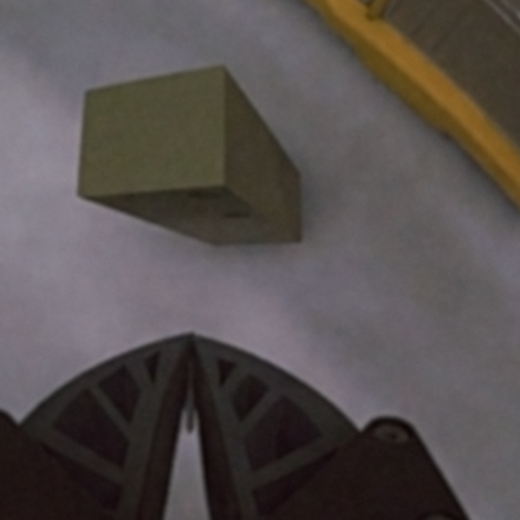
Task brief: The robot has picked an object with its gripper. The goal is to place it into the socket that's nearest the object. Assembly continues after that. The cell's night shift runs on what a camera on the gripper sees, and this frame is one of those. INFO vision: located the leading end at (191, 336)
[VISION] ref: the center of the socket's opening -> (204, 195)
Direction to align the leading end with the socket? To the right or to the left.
Right

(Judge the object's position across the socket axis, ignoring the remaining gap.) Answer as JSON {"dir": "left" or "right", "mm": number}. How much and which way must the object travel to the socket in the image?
{"dir": "right", "mm": 2.6}

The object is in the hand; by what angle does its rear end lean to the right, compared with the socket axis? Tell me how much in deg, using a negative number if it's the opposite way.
0
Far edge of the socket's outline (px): (204, 199)
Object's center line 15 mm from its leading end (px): (190, 396)
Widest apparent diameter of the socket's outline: 35 px
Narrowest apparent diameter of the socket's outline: 8 px
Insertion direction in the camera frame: [0.02, -0.99, 0.12]
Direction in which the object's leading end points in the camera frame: [0.02, -0.99, 0.12]
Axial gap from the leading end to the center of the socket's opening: 34.9 mm
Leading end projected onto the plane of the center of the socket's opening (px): (194, 197)
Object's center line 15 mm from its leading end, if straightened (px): (190, 396)
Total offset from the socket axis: 3.5 mm
